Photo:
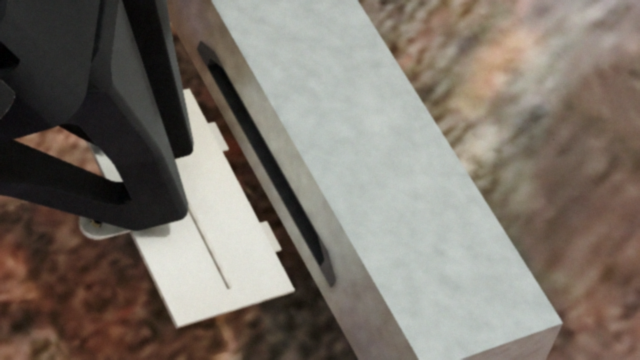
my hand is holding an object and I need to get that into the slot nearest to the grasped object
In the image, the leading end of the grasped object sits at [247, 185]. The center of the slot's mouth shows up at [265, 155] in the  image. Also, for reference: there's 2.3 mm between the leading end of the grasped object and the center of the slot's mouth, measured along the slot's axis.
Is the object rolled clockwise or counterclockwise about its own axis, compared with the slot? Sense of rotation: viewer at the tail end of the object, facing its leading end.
Clockwise

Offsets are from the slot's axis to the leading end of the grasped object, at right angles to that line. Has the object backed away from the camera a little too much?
Yes

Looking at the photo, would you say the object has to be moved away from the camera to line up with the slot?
No

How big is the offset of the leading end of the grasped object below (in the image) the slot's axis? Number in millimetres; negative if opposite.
+5.8

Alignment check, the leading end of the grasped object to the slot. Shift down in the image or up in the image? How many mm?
Up, 5.8 mm

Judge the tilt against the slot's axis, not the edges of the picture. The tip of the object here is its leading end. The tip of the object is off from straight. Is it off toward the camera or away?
away
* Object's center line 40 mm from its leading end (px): [96, 223]
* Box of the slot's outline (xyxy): [207, 63, 324, 259]
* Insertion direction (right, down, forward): [0.82, -0.20, 0.53]
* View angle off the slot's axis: 60 degrees
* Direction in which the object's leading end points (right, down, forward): [0.80, -0.21, 0.56]
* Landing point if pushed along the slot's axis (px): [255, 183]
